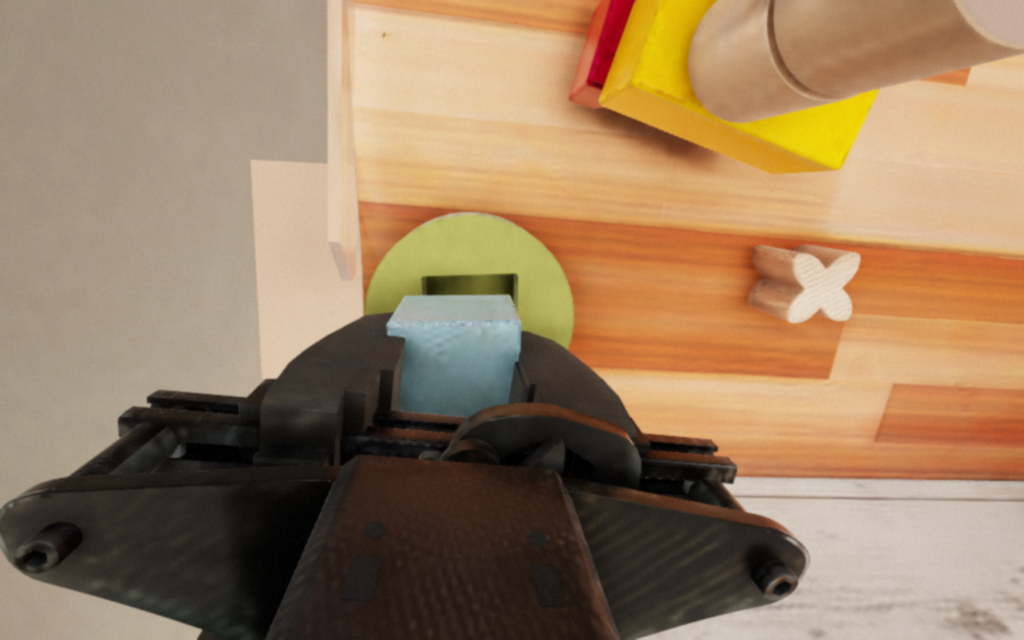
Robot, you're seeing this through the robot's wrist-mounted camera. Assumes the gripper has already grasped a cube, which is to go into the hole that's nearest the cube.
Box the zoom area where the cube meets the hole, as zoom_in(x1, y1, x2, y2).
zoom_in(340, 240, 570, 470)
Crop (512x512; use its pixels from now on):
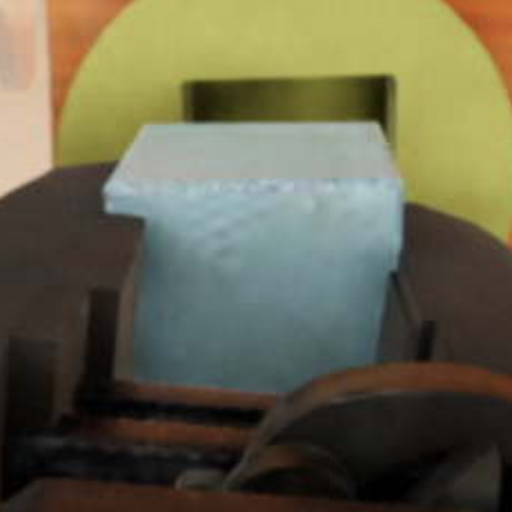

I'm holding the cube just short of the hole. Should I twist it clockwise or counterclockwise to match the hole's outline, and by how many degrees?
Counterclockwise, 2 degrees.

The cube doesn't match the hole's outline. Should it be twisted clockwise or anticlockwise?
anticlockwise

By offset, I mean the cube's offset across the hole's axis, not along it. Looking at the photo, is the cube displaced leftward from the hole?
Yes

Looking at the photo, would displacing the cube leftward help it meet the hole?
No

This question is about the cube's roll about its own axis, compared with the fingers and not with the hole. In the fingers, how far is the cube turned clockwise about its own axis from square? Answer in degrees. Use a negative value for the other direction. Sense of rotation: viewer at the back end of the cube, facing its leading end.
-7

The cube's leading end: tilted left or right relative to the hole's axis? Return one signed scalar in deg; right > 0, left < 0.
0
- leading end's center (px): (263, 236)
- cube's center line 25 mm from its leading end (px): (260, 315)
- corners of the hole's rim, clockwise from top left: (180, 78), (396, 74), (396, 280), (192, 288)
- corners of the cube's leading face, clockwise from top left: (142, 120), (379, 120), (374, 343), (151, 348)
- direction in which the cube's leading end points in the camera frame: [-0.10, -0.27, 0.96]
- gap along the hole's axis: 27.4 mm
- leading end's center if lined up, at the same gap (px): (293, 243)
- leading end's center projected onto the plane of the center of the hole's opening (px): (267, 177)
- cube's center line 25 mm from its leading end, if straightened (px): (257, 315)
